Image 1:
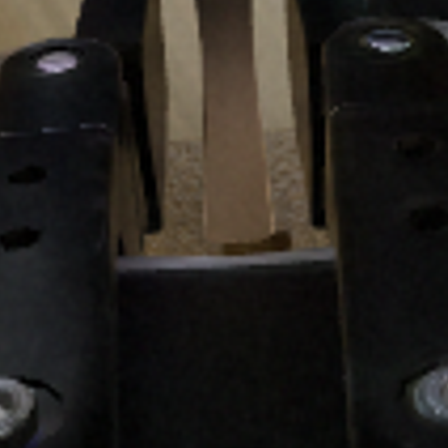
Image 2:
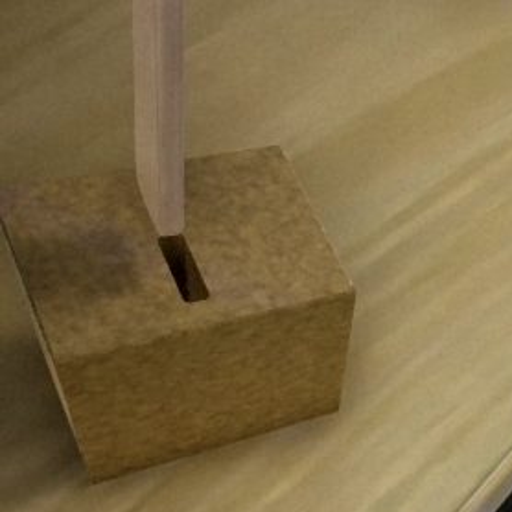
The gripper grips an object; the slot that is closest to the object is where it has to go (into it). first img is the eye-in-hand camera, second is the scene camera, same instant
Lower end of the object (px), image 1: (239, 235)
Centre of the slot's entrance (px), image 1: (256, 243)
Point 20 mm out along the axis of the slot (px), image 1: (254, 200)
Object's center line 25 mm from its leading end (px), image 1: (235, 166)
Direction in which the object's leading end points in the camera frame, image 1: [0.09, 0.50, 0.86]
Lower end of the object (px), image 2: (159, 211)
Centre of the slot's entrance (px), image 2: (183, 267)
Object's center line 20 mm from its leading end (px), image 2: (158, 95)
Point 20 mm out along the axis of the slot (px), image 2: (173, 167)
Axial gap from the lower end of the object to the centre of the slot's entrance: 9.1 mm
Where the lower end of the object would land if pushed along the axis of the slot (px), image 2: (164, 254)
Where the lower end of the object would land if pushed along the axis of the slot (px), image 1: (241, 254)
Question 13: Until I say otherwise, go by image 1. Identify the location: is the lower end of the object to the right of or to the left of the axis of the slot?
Left
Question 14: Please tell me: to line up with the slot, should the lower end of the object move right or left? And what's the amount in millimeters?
2.8 mm right
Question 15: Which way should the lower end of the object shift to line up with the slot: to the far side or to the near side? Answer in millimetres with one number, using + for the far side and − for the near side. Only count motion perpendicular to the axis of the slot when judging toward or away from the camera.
1.8
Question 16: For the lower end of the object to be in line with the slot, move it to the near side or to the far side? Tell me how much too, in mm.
1.8 mm to the far side
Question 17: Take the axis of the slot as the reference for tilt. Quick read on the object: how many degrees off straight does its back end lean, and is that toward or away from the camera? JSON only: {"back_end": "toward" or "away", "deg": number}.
{"back_end": "away", "deg": 4}
